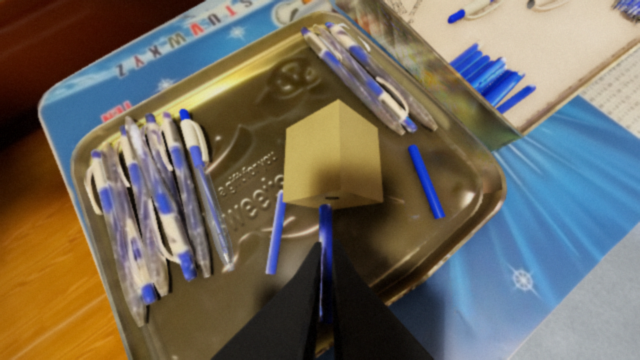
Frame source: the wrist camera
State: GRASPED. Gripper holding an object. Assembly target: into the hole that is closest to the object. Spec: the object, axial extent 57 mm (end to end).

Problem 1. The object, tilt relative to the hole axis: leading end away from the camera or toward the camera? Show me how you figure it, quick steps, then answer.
Leading end at (325, 204)
50 mm back along its center line: (326, 305)
If it were straight, that would be at (325, 311)
The difference has a component of 4.4 px away from the camera
At about 0.56 px/mm, that's 4.4 / 0.56 = 7.9 mm
Its tail end leans asin(7.9 / 50) = 9° that way, so its leading end points toward the camera
Final answer: Toward
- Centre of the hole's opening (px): (332, 198)
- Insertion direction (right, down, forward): [0.00, -0.96, 0.29]
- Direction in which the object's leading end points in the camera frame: [0.00, -0.99, 0.14]
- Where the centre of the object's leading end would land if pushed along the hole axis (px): (325, 196)
